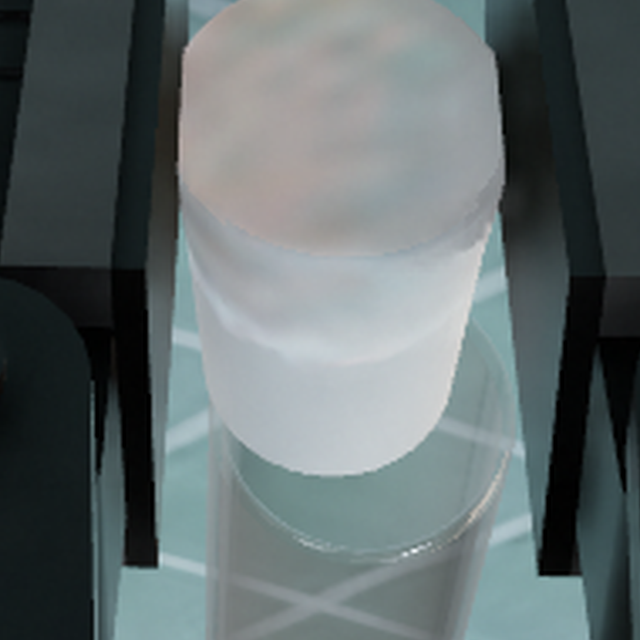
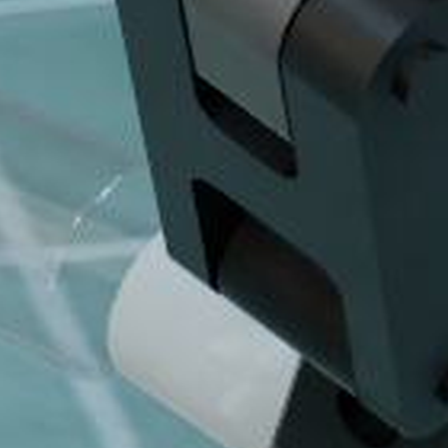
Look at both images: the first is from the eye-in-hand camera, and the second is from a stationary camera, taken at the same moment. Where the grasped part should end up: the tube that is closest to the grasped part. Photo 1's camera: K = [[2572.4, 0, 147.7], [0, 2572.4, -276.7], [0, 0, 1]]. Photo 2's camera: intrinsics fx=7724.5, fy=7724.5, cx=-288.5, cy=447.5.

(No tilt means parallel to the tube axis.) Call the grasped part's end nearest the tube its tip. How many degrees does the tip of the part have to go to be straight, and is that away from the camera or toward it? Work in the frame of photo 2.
5.2°, away from the camera
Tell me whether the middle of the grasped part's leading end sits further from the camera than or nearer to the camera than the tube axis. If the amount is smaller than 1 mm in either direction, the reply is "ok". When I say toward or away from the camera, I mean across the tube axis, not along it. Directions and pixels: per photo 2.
Further
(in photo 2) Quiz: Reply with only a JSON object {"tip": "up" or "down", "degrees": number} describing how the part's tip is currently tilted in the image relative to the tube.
{"tip": "up", "degrees": 5.6}
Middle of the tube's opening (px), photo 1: (361, 409)
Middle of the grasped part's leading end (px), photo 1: (327, 367)
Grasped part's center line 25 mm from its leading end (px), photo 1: (338, 138)
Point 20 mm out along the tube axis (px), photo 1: (379, 274)
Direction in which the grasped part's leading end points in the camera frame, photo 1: [0.02, 0.70, 0.71]
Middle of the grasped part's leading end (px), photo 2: (164, 290)
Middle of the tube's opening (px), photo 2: (127, 272)
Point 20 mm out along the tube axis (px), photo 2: (312, 355)
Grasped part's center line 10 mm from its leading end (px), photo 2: (255, 343)
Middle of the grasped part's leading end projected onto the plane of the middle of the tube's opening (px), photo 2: (145, 281)
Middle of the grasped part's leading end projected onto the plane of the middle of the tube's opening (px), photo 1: (326, 381)
